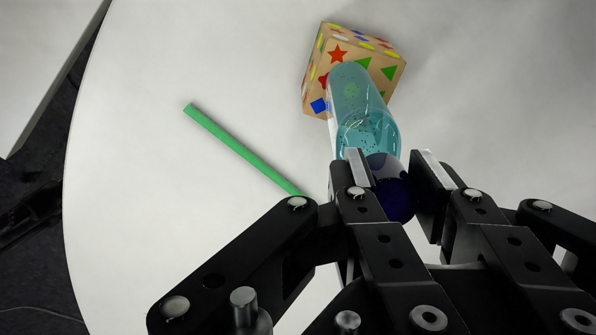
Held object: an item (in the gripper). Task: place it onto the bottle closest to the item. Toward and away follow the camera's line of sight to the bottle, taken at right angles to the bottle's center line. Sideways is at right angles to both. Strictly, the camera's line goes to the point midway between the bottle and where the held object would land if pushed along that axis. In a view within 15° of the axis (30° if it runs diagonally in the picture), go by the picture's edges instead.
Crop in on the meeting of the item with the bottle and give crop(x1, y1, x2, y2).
crop(330, 130, 460, 260)
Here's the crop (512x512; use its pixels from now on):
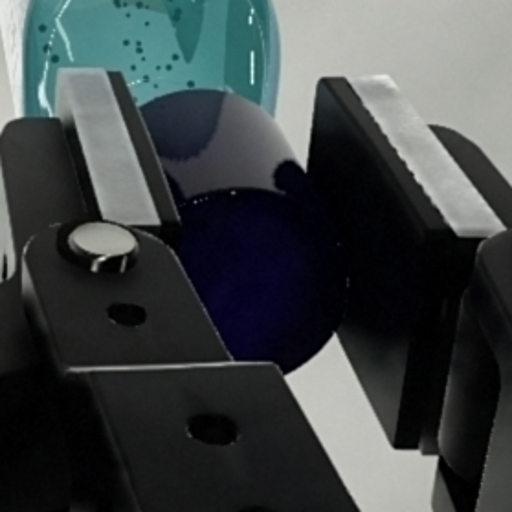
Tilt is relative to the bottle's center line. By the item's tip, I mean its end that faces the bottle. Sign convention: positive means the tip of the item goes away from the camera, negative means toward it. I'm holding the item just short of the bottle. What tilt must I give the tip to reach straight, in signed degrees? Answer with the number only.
-7
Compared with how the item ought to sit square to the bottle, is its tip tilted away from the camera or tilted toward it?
Away from the camera
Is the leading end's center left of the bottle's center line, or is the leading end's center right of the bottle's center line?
right
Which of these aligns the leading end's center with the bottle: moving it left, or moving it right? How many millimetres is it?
2.0 mm left
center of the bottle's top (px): (162, 140)
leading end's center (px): (193, 178)
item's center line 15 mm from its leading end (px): (215, 240)
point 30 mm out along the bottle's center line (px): (209, 290)
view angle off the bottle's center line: 33 degrees
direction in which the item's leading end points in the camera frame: [0.04, -0.42, 0.91]
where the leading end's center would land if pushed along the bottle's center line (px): (179, 136)
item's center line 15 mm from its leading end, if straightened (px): (218, 254)
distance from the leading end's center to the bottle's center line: 2.0 mm
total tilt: 7 degrees
